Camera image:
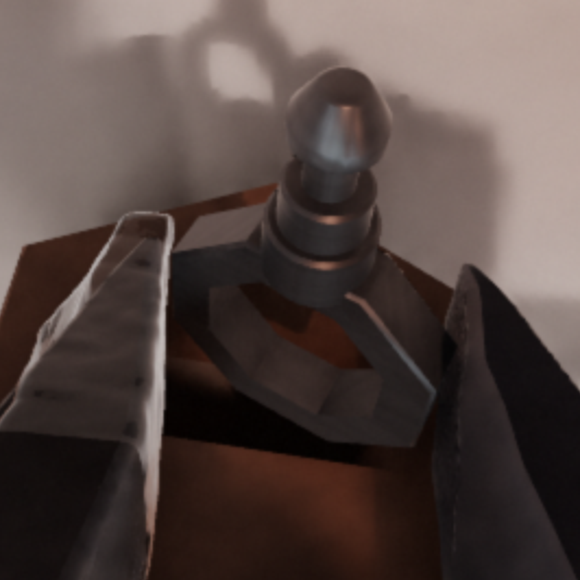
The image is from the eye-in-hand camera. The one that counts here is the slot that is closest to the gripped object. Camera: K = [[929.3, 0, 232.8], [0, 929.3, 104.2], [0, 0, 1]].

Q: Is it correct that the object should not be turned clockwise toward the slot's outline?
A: Yes
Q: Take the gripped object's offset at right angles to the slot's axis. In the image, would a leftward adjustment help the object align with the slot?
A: Yes
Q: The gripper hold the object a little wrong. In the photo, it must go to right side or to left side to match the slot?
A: Left side
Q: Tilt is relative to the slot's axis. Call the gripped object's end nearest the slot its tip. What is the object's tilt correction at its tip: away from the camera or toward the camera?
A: The tip needs 7° toward the camera.
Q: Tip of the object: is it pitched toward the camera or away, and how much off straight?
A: Away, 7°
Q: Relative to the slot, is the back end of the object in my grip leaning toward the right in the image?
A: No
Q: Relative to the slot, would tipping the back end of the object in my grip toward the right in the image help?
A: Yes
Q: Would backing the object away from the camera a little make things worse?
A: No
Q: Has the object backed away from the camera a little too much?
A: No
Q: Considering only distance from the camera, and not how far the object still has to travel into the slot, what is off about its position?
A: It is too close to the camera
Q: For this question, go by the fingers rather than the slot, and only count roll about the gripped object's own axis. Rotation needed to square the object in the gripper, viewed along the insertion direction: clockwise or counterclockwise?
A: Counterclockwise
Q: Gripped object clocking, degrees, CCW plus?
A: -27°
